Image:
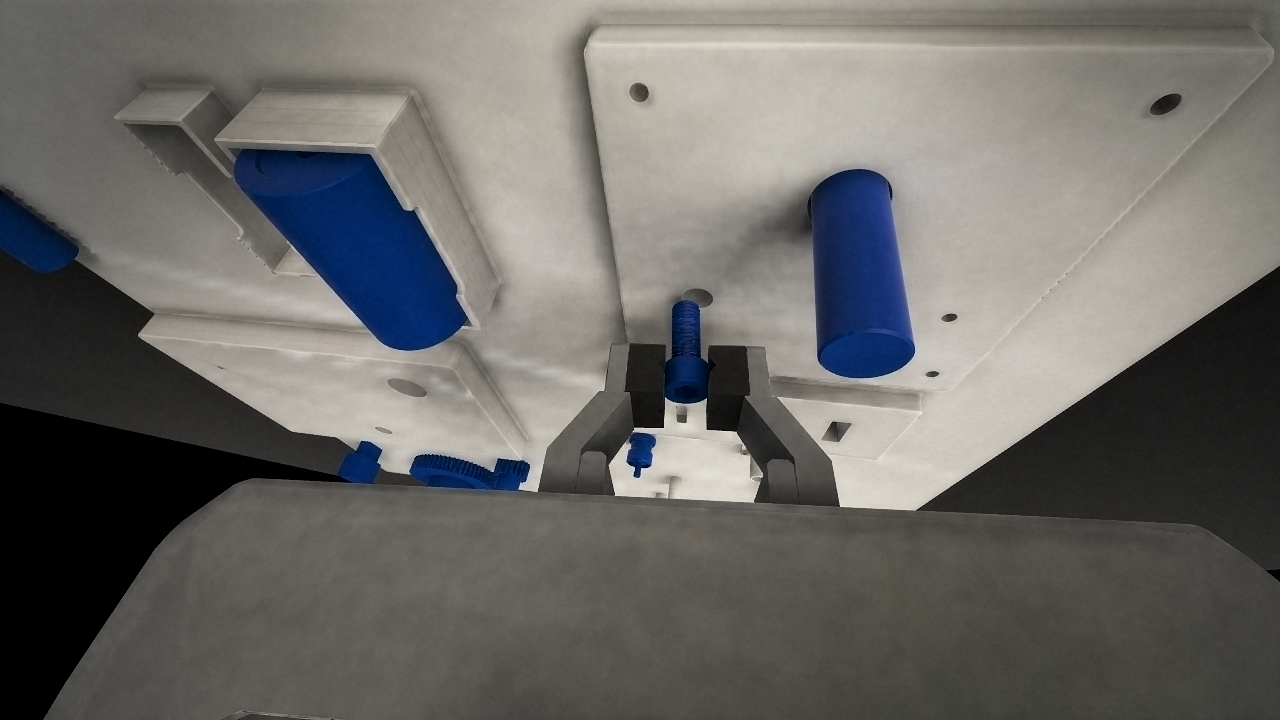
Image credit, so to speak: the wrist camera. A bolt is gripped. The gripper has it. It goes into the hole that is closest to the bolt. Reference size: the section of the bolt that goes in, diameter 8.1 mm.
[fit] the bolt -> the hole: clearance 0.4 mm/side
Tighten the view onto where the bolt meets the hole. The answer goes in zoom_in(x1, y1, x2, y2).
zoom_in(620, 280, 750, 410)
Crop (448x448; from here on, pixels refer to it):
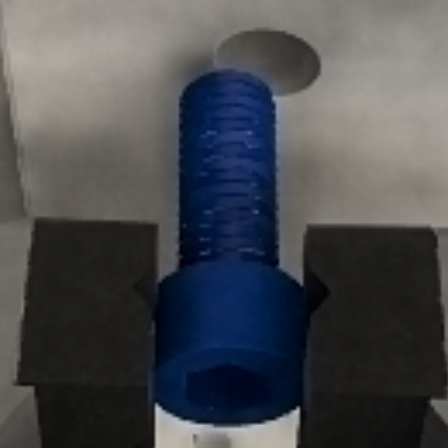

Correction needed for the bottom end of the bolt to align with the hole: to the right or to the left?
Right

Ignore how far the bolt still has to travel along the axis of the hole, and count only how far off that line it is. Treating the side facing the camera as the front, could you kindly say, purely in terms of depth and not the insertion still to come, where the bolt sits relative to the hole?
Behind it

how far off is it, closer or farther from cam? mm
farther, 0.8 mm

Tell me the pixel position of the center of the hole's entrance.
(266, 65)

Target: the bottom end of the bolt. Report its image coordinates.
(227, 100)

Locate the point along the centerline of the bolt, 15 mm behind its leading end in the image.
(228, 246)

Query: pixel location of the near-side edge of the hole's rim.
(271, 31)

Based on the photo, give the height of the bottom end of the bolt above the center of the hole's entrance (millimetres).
3.6

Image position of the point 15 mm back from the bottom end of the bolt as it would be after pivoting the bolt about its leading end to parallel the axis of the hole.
(208, 247)

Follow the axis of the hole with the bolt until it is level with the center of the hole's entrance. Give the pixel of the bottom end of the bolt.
(231, 67)
